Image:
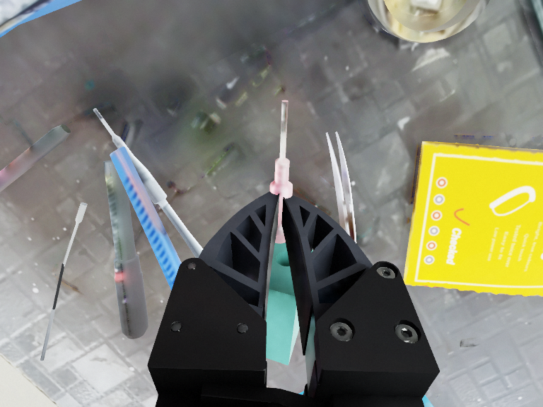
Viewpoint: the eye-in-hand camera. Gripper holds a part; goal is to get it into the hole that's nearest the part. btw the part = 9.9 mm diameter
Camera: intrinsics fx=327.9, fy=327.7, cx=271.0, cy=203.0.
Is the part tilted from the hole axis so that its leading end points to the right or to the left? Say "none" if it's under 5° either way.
none
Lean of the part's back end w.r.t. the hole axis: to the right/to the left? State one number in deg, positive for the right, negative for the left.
-1
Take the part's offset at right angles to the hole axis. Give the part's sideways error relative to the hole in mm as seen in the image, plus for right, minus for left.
-4.4 mm
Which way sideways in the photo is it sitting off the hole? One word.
left
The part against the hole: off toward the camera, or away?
toward the camera
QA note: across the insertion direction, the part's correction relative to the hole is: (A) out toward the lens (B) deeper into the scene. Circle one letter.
B
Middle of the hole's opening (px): x=285, y=258
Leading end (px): x=279, y=236
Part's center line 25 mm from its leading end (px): x=281, y=192
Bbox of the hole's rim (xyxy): [275, 251, 296, 266]
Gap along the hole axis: 17.3 mm
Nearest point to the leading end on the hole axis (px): x=288, y=233
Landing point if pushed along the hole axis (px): x=277, y=262
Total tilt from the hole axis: 2°
